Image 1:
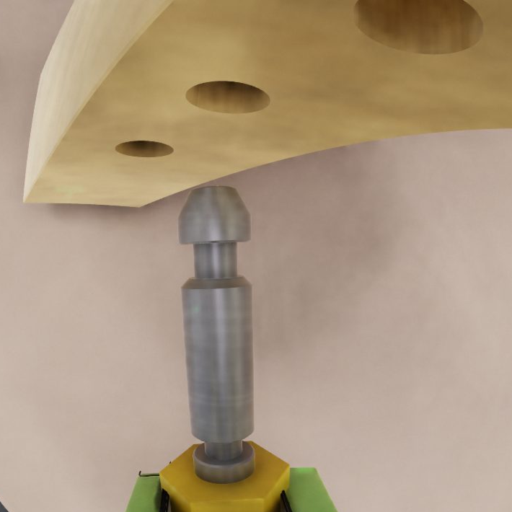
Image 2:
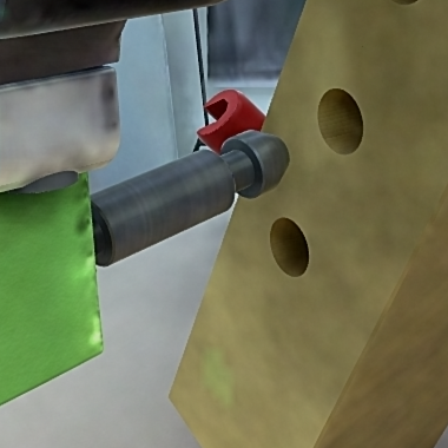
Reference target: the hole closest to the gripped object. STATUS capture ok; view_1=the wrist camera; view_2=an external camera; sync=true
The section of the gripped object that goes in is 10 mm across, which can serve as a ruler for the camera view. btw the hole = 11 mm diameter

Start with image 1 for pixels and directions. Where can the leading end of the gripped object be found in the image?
(213, 188)

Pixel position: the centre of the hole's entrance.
(227, 98)

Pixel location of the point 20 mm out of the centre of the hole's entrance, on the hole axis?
(214, 235)

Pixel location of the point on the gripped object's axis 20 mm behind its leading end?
(218, 327)

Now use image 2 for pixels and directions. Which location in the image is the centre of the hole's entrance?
(339, 121)

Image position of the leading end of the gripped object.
(276, 153)

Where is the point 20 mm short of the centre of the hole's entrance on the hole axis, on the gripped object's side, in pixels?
(242, 145)

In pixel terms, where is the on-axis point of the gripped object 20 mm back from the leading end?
(180, 194)

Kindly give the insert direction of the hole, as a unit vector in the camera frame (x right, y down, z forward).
[0.80, -0.20, 0.57]

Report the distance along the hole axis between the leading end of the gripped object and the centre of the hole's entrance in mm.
12.9 mm

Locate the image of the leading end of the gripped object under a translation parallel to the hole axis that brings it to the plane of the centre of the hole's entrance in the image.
(337, 137)

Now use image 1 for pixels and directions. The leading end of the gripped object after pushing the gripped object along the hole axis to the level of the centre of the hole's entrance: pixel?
(221, 105)

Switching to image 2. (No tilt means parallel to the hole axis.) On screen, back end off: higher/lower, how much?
Lower, 7°

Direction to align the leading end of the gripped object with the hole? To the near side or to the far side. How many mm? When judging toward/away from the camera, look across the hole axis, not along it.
1.6 mm to the near side

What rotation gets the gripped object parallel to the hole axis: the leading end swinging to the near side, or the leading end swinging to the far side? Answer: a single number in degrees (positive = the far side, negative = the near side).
-4

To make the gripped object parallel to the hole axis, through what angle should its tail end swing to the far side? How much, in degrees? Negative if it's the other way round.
4

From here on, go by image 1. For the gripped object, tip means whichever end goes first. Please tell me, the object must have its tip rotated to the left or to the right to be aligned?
To the right.

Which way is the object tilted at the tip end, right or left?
Left

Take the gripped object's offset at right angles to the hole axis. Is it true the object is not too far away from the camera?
No

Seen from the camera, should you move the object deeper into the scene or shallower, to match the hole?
Shallower
